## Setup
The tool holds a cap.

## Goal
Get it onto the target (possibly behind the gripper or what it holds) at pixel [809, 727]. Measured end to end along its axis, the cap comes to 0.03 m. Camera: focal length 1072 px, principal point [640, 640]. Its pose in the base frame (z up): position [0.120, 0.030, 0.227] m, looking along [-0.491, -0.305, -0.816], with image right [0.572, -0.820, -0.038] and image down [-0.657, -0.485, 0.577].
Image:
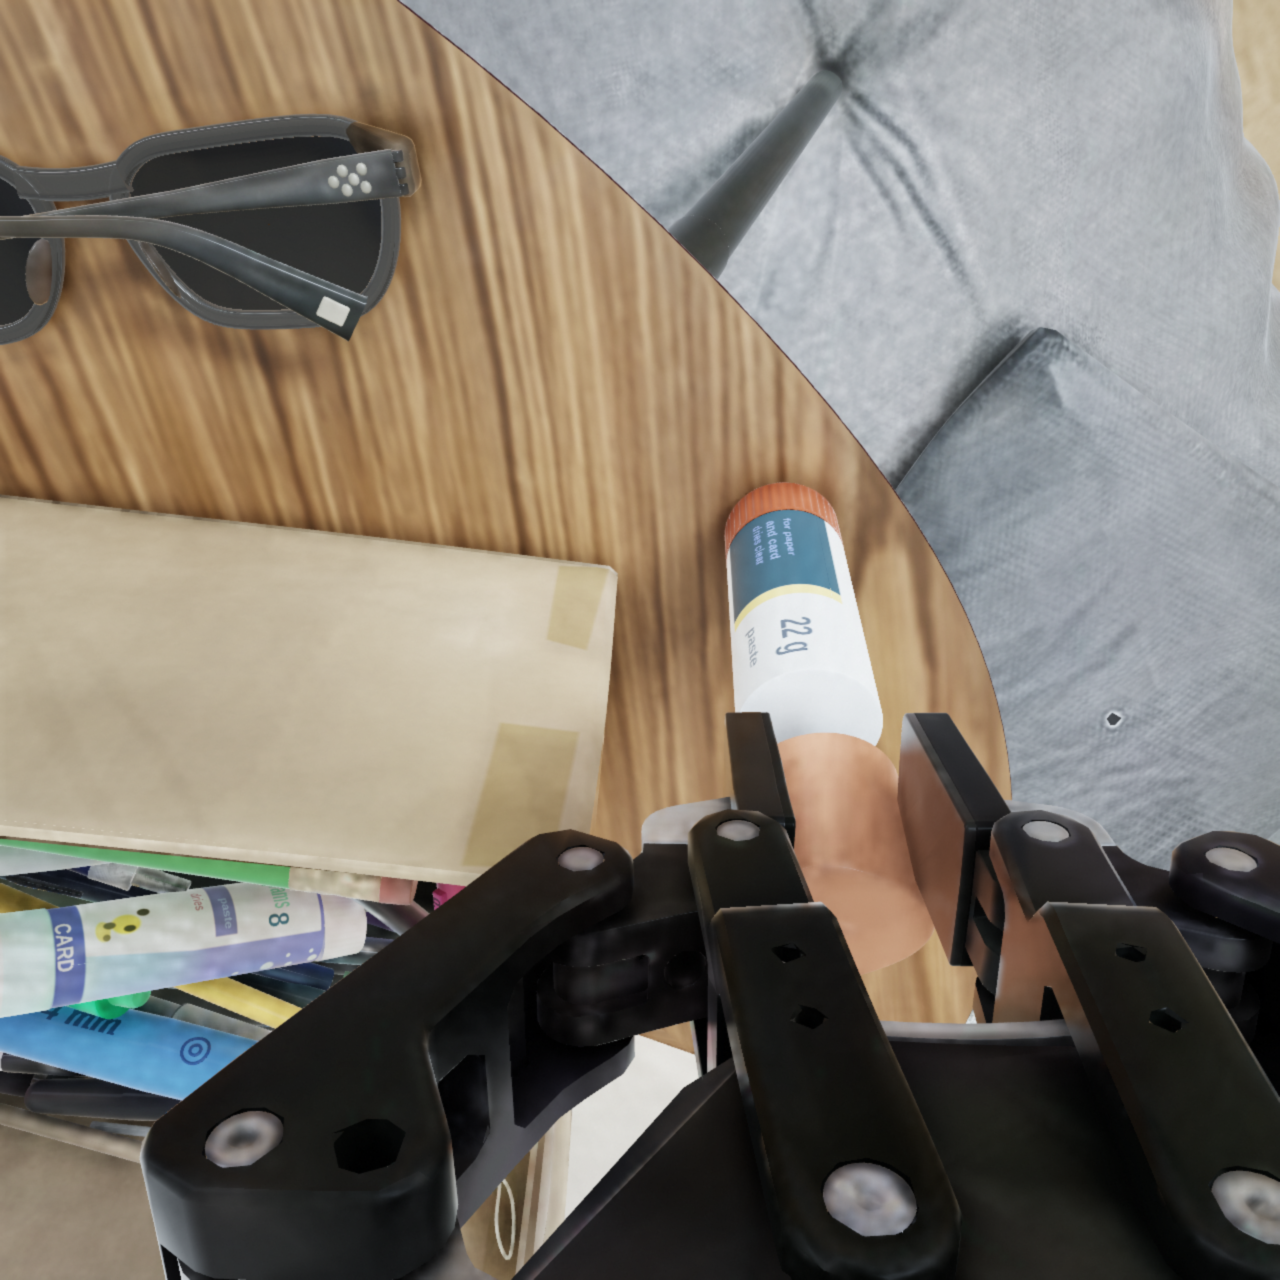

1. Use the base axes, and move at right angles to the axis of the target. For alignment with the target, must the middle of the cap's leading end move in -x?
No
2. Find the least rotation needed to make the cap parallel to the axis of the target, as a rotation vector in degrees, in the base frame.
[-1, -1, 0]
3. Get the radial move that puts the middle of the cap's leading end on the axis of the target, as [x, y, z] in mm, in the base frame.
[1.3, 1.4, 0.0]
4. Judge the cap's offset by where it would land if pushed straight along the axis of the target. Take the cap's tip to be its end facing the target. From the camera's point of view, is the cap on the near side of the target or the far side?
The far side.
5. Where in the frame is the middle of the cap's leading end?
[818, 792]
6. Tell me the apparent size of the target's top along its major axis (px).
147 px
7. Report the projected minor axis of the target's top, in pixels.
111 px
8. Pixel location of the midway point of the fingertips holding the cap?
[831, 768]
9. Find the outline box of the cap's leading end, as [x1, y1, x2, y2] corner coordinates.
[738, 731, 899, 848]
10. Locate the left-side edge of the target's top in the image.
[736, 736]
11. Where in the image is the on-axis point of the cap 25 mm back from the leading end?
[837, 904]
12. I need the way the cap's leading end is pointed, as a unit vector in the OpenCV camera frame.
[0.02, -0.57, 0.82]
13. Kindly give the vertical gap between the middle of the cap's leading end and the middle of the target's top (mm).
15.3 mm
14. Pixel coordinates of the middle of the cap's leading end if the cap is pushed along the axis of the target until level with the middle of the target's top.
[810, 735]
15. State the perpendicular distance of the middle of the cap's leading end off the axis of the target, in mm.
1.9 mm
